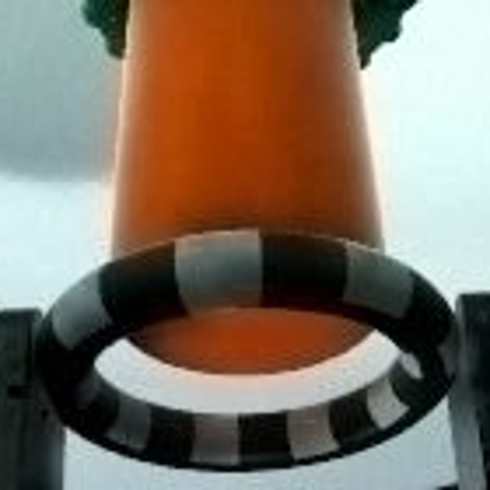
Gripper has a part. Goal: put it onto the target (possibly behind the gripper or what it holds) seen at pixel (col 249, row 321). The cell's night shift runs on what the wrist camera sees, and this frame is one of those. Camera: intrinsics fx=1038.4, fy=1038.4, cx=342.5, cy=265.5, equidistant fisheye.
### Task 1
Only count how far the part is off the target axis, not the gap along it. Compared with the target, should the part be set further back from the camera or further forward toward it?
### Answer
Further forward
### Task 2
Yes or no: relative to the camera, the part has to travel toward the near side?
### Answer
Yes
